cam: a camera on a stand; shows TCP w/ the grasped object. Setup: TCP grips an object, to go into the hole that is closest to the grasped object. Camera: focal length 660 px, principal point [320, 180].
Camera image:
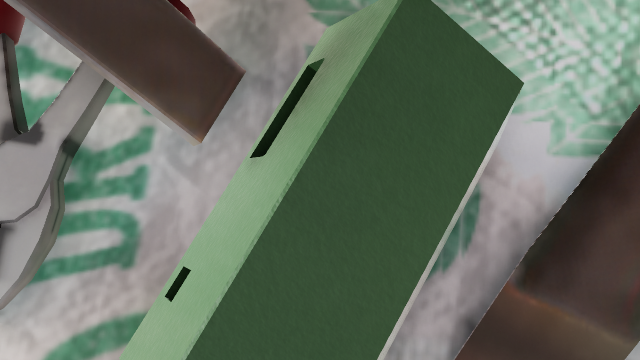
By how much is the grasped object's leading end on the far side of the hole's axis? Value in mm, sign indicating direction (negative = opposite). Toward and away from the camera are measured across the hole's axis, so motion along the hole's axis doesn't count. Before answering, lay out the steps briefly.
Leading end at [221, 108], hole at [287, 108]
Gap along the axis ≈ 11.7 mm
Pushed straight in, it lands at [263, 138]
Its miss has a component of 1.8 px farther from the camera
Scale that way ≈ 1.0 px/mm
Offset = 1.8 / 1.0 = 1.8 mm
=> 1.8

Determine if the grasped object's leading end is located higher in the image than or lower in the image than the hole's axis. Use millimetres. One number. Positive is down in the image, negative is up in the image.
8.7

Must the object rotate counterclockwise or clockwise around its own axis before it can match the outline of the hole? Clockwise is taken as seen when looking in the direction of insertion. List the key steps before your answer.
Across its leading end, its midline runs from [197, 144] to [244, 74]
Matched to the hole, that would run from [195, 145] to [247, 73]
So it's rolled about 10° counterclockwise
=> Clockwise

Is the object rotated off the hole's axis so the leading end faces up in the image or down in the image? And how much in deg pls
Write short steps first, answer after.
Leading end at [221, 108]
20 mm back along its center line: [149, 49]
If it were straight, that would be at [145, 54]
The difference has a component of 6.8 px up in the image
At about 4.69 px/mm, that's 6.8 / 4.69 = 1.4 mm
Its back end leans asin(1.4 / 20) = 4° that way, so its leading end points down in the image
=> 4° down

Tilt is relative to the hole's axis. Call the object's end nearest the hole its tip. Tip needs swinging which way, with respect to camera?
Toward the camera.

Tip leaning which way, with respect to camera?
Away from the camera.
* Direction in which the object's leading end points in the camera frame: [0.70, 0.58, 0.41]
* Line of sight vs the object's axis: 76°
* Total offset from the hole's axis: 8.9 mm
